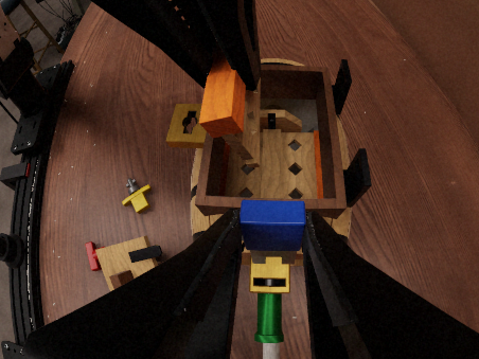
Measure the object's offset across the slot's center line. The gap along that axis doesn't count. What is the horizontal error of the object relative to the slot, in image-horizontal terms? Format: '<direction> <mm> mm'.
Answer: right 2 mm
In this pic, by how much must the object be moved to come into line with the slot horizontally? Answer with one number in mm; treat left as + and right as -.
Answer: +2 mm
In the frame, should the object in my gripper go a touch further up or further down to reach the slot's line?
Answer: down
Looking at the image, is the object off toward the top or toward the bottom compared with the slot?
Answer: It's off toward the top of the image.
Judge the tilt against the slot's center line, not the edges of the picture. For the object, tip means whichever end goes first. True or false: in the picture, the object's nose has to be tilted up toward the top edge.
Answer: True
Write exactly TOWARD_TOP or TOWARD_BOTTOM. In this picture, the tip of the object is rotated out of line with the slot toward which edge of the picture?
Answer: TOWARD_BOTTOM
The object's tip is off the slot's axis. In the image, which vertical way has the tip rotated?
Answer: Down
